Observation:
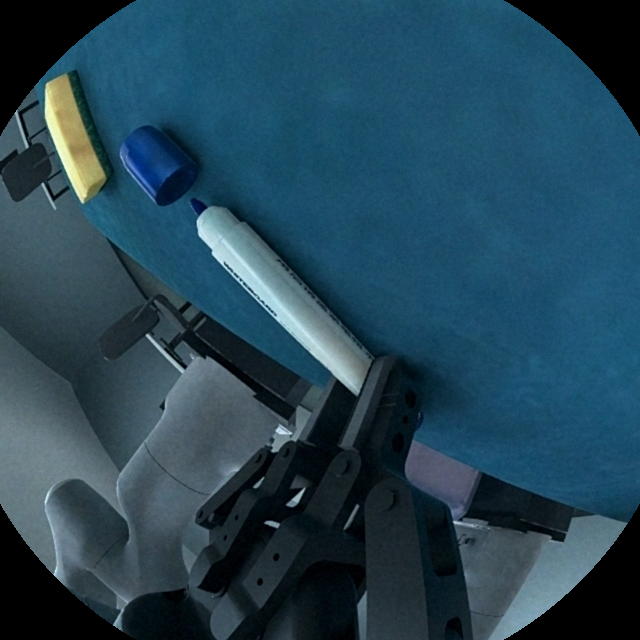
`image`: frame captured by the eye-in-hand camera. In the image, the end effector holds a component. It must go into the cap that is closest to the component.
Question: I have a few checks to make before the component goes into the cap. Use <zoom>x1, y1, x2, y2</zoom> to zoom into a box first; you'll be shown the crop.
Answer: <zoom>140, 150, 270, 280</zoom>
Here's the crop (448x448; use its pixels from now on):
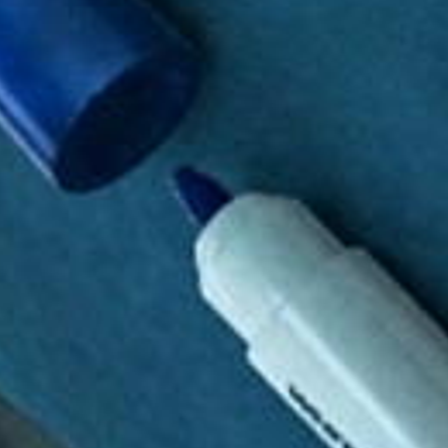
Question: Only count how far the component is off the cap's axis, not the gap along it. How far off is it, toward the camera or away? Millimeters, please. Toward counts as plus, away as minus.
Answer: -2.3 mm
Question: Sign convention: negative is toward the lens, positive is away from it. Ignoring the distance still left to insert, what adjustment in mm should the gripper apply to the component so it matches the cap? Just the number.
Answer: -2.3
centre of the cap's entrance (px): (131, 124)
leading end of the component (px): (178, 172)
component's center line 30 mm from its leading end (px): (372, 373)
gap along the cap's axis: 7.1 mm
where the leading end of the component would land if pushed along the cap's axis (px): (139, 130)
